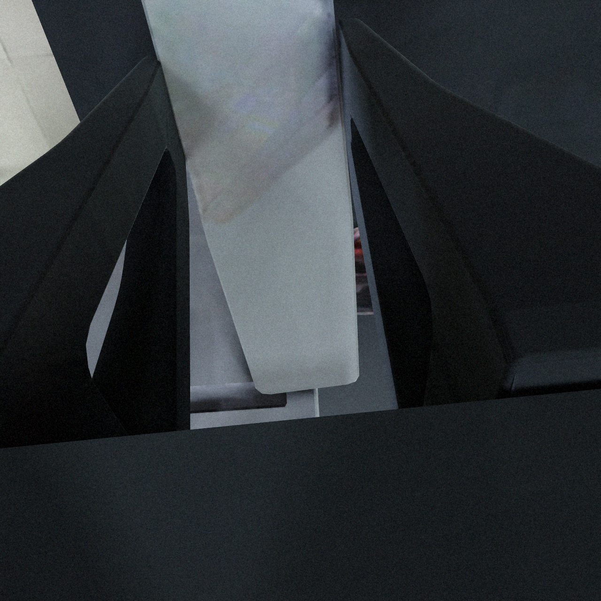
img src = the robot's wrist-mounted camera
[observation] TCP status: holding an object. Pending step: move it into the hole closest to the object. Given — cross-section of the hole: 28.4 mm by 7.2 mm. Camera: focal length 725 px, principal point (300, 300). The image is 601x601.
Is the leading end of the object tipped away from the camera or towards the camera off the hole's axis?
towards
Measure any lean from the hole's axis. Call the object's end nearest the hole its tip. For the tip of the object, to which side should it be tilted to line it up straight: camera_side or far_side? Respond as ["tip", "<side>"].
["tip", "far_side"]
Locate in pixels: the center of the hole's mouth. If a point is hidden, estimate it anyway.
(228, 397)
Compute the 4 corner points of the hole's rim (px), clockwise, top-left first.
(171, 387), (286, 379), (286, 406), (169, 415)
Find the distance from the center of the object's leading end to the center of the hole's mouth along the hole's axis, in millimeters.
1.4
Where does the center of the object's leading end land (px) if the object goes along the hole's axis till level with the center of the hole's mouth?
(306, 387)
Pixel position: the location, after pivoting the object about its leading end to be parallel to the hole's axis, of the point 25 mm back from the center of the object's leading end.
(297, 333)
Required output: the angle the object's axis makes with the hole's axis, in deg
7
